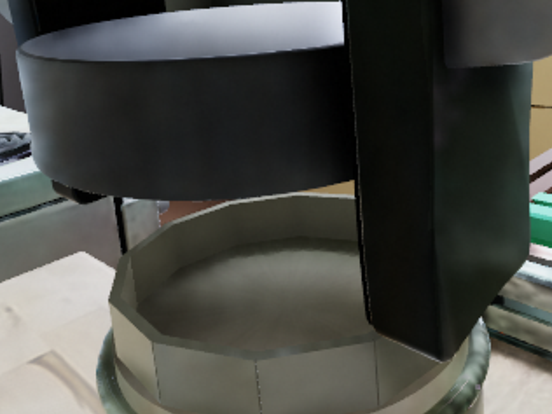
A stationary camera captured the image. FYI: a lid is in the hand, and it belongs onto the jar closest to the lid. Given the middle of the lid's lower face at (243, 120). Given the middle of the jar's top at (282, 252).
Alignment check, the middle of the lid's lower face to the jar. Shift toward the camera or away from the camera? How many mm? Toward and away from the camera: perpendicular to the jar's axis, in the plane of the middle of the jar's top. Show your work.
Bottom at (243, 120), jar at (282, 252)
Gap along the axis ≈ 17.4 mm
Pushed straight on, it lands at (257, 248)
Its miss has a component of 6.7 px away from the camera
Scale that way ≈ 3.37 px/mm
Offset = 6.7 / 3.37 = 2.0 mm
So: Toward, 2.0 mm
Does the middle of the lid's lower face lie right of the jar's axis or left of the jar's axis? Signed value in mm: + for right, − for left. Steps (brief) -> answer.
Bottom at (243, 120), jar at (282, 252)
Gap along the axis ≈ 17.4 mm
Pushed straight on, it lands at (257, 248)
Its miss has a component of 24.2 px left
Scale that way ≈ 7.66 px/mm
Offset = 24.2 / 7.66 = 3.2 mm
So: -3.2
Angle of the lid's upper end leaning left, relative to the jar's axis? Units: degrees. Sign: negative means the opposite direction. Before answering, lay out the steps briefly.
Bottom at (243, 120)
10 mm back along its center line: (236, 42)
If it were straight, that would be at (234, 41)
The difference has a component of 1.9 px right
At about 8.16 px/mm, that's 1.9 / 8.16 = 0.2 mm
Its upper end leans asin(0.2 / 10) = 1° that way, so its bottom points left
So: -1
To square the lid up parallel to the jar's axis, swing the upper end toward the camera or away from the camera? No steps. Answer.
Away
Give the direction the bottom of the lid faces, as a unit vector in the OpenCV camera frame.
[0.07, 0.97, 0.24]
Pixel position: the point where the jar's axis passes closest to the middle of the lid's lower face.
(268, 121)
